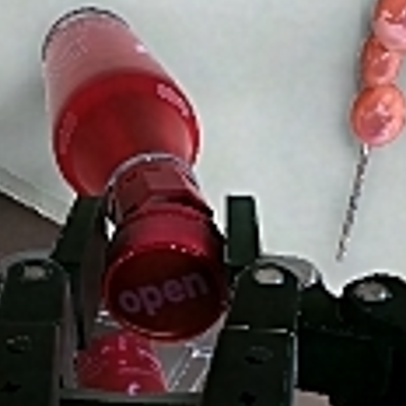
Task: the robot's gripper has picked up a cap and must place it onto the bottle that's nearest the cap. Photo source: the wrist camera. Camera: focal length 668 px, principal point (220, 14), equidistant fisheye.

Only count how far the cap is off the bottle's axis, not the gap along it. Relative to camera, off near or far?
Far
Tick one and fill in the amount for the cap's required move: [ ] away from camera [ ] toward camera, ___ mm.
Toward camera, 4 mm
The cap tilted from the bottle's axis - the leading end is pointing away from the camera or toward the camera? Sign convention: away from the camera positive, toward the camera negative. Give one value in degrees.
6
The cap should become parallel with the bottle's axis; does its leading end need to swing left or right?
left
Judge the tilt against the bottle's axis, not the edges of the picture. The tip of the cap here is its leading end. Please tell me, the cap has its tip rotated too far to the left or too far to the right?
Too far to the right.
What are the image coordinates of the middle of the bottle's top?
(167, 230)
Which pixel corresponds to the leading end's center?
(167, 257)
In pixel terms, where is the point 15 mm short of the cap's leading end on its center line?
(164, 290)
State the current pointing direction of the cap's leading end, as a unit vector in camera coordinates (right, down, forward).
[-0.02, -0.16, 0.99]
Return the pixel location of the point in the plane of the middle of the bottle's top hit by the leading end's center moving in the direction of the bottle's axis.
(164, 248)
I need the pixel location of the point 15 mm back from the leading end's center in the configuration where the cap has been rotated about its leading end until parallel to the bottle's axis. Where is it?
(182, 290)
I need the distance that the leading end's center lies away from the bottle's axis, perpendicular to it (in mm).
5 mm
